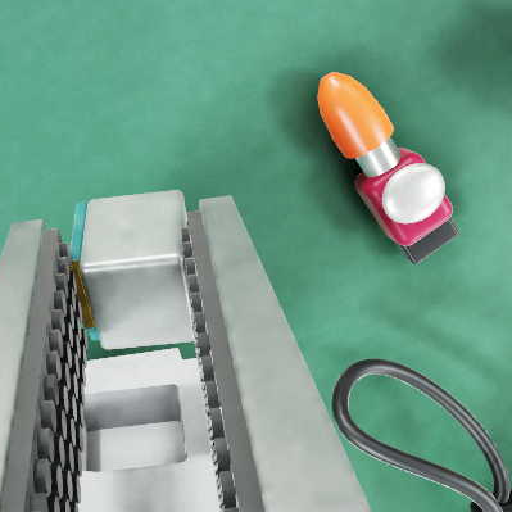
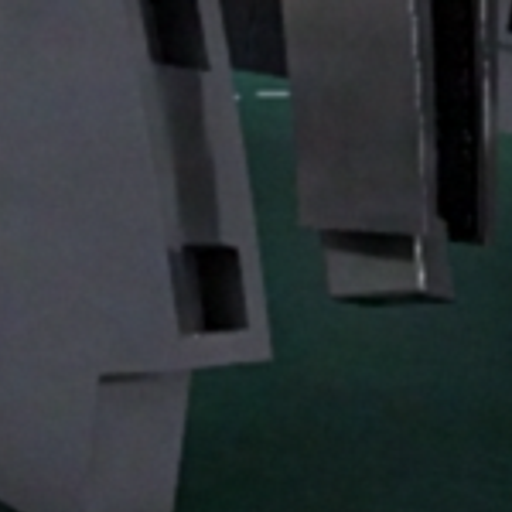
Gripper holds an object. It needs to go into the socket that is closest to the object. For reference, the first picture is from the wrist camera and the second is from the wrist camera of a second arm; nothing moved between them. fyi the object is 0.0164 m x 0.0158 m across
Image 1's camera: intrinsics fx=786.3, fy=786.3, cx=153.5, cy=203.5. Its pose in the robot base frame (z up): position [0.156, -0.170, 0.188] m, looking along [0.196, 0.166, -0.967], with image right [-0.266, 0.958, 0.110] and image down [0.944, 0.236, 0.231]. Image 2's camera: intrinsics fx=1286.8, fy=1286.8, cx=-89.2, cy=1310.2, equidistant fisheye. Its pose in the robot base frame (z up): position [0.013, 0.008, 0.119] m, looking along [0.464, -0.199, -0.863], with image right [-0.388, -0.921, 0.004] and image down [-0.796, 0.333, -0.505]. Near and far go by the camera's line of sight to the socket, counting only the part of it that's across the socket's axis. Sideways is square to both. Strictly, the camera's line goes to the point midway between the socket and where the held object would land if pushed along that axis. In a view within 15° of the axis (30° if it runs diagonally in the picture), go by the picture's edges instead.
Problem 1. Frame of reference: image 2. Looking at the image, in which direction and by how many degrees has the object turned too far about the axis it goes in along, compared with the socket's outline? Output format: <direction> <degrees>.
clockwise 5

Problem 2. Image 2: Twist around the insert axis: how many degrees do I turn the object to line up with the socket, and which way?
5°, counterclockwise

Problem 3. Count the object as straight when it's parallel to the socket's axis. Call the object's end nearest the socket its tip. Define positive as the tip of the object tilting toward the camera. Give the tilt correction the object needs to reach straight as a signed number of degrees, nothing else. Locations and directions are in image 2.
-4

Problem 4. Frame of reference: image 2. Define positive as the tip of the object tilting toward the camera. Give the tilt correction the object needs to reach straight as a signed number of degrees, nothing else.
-4

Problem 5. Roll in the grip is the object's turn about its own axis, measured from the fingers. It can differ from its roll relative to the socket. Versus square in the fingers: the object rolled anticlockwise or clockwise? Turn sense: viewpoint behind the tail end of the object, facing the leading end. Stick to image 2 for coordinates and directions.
Clockwise

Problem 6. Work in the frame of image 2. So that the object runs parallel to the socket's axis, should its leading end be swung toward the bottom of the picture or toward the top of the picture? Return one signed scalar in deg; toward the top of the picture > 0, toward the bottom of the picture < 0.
4

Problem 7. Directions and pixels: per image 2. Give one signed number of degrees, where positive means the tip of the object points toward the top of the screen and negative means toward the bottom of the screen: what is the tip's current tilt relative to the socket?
-4

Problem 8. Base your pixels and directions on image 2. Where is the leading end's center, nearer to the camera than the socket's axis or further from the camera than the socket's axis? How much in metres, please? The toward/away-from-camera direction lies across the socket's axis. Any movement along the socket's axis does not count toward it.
Nearer, 0.0051 m

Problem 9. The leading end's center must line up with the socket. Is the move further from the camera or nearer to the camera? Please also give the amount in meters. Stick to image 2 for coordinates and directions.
Further, 0.0051 m

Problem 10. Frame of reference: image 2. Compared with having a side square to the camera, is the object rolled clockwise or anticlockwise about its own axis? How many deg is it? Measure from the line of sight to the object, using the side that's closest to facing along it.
Clockwise, 9°
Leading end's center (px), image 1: (145, 310)
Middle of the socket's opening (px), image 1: (130, 426)
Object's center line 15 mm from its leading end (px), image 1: (129, 237)
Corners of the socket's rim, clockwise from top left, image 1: (79, 394), (177, 383), (187, 461), (78, 474)
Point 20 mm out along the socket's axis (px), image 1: (118, 344)
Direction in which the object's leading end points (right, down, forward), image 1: [0.15, 0.78, 0.60]
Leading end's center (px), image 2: (342, 262)
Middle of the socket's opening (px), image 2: (216, 288)
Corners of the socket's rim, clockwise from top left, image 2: (180, 243), (238, 244), (249, 331), (193, 335)
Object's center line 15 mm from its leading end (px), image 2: (424, 256)
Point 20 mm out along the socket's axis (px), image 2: (310, 284)
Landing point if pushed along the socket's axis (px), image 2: (198, 270)
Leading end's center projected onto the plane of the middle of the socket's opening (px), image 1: (160, 439)

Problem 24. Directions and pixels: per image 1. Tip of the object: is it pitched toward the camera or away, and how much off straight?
Away, 4°

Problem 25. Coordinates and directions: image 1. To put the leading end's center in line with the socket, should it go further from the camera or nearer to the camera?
Further

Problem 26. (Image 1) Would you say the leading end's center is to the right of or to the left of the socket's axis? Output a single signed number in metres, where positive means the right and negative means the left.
0.0050
